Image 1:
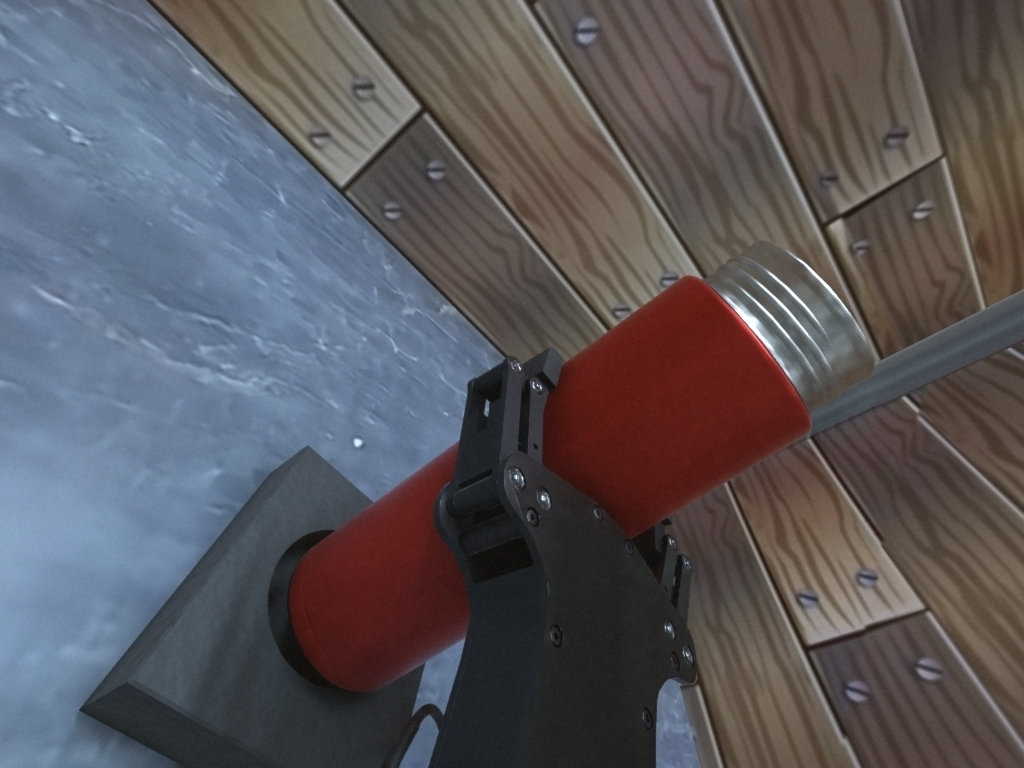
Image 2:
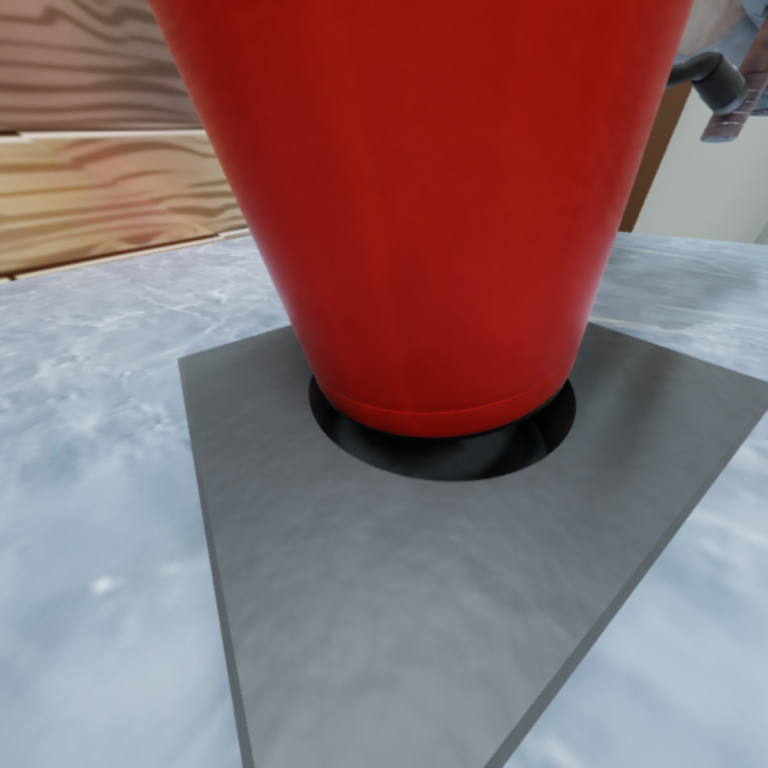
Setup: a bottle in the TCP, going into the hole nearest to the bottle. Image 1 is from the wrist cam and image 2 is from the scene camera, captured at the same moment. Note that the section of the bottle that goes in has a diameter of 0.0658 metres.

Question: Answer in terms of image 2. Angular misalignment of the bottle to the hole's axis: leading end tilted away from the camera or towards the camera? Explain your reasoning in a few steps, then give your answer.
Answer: If it were straight, the bottle would be seen about 60° from end-on
It's seen about 54° from end-on
Its tail end leans 60 - 54 = 6° towards the camera, so its leading end points away from the camera
Answer: away
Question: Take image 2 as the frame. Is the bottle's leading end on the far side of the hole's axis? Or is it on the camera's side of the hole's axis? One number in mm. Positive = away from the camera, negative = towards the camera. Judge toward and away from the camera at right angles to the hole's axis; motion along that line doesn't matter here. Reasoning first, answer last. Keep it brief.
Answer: Image 2: leading end at (433, 345), hole at (434, 373)
Image 1: leading end at (351, 612), hole at (339, 602)
Let g be the gap along the axis, d the offset away from image 2's camera, and s the offset to the right in image 2
s ≈ -0.5 mm
In image 2 it looks 7.5 mm out along the axis: 0.82 g + 0.58 d = 7.5
In image 1 it looks 6.1 mm across the axis (down is positive): 0.99 d - 0.14 s = 6.1
Solving: g = 4.8 mm, d = 6.1 mm
Answer: 6.1
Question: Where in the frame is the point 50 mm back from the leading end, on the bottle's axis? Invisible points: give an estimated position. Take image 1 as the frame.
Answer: (435, 555)
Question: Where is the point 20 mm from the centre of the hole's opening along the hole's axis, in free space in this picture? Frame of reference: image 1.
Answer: (369, 586)
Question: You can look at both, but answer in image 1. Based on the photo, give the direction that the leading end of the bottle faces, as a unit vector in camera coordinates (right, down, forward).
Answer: [-0.78, 0.58, 0.24]
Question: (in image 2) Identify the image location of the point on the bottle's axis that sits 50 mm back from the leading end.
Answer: (415, 96)
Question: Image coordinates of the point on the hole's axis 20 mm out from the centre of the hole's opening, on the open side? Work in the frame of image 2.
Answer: (438, 301)
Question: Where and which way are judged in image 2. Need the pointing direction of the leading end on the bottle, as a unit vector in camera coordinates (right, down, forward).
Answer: [0.17, 0.73, 0.66]
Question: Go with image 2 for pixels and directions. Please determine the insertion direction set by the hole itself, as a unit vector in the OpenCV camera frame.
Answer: [0.05, 0.79, 0.61]
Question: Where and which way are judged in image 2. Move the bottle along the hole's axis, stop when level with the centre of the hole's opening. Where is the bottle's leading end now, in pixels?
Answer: (433, 360)
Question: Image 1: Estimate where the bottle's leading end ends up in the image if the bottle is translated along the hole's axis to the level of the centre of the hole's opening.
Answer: (343, 616)
